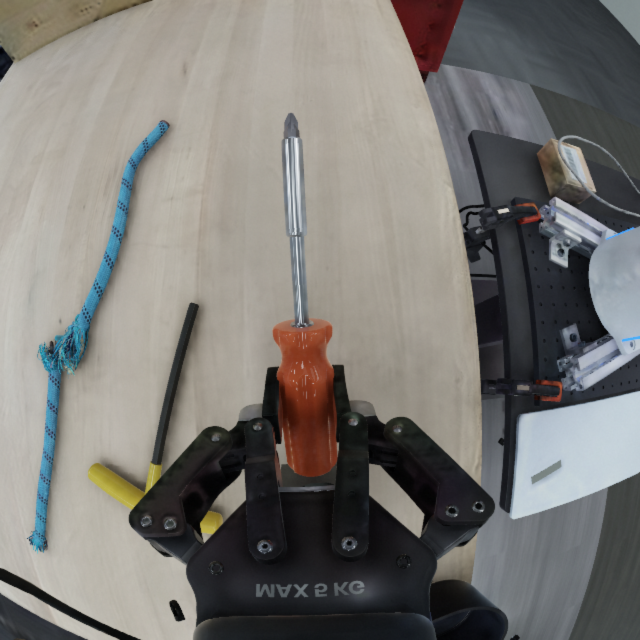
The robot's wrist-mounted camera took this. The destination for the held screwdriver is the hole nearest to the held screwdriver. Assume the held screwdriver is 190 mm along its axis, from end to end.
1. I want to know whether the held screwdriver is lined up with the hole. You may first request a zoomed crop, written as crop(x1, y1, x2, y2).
crop(160, 270, 460, 570)
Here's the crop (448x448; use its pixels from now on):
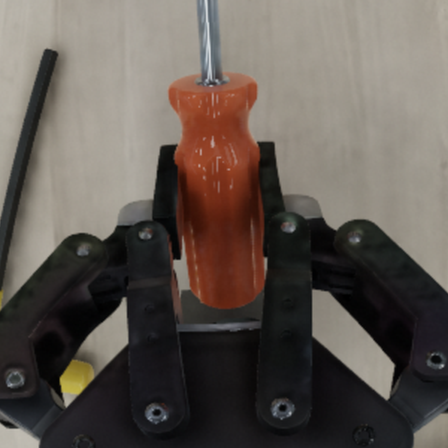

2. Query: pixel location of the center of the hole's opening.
[237, 343]

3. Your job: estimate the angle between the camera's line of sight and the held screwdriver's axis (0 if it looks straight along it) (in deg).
51.2°

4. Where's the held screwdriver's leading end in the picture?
[227, 290]

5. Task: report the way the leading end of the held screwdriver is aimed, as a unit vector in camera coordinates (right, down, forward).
[0.05, 0.97, 0.24]

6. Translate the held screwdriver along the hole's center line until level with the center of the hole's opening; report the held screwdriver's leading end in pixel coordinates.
[230, 309]

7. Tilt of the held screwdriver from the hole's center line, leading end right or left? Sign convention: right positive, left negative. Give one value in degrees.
-1.1

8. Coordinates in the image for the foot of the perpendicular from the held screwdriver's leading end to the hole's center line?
[235, 323]

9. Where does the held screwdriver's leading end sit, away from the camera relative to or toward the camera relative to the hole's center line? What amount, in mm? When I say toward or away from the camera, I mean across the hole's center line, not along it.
Away, 20.1 mm

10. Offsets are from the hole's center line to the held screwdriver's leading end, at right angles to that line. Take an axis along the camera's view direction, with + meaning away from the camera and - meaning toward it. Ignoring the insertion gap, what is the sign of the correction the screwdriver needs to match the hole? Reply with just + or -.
-
